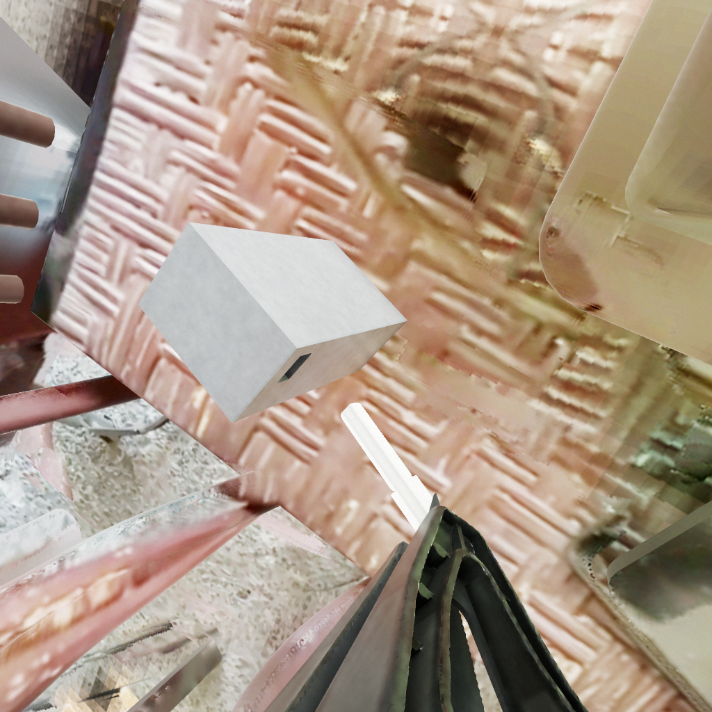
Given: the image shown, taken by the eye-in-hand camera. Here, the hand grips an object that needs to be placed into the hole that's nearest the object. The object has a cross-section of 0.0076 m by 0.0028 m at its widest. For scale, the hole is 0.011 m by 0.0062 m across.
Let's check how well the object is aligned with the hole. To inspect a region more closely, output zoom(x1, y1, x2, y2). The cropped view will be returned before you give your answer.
zoom(200, 260, 470, 530)
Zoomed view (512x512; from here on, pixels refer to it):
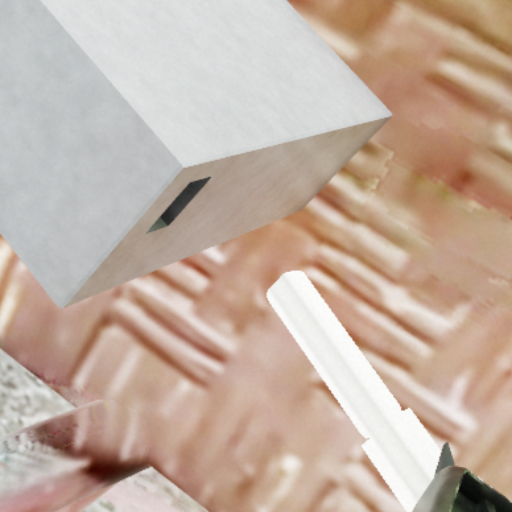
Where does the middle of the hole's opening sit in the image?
(178, 205)
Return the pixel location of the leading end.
(281, 280)
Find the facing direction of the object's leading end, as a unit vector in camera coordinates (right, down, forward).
[-0.56, -0.74, 0.37]
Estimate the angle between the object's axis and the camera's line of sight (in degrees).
72.4
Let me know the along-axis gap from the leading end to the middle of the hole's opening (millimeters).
18
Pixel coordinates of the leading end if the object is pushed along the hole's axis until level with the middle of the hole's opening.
(200, 186)
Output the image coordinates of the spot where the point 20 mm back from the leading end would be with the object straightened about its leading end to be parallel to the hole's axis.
(379, 393)
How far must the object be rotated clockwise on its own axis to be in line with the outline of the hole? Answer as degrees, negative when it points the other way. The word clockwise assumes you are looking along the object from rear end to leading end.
0.4
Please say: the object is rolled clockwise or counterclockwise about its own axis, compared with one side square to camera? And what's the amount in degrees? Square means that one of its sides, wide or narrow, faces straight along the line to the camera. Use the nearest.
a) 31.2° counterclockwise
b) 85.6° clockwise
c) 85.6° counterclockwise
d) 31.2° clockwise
a
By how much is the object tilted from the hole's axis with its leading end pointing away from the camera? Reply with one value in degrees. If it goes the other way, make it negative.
10.4
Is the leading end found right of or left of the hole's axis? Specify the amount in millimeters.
4 mm right
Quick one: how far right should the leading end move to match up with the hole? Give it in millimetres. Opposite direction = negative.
-4
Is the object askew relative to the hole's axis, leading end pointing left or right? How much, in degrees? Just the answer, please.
5.3° right
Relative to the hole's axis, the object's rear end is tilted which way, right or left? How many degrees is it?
5.3° left
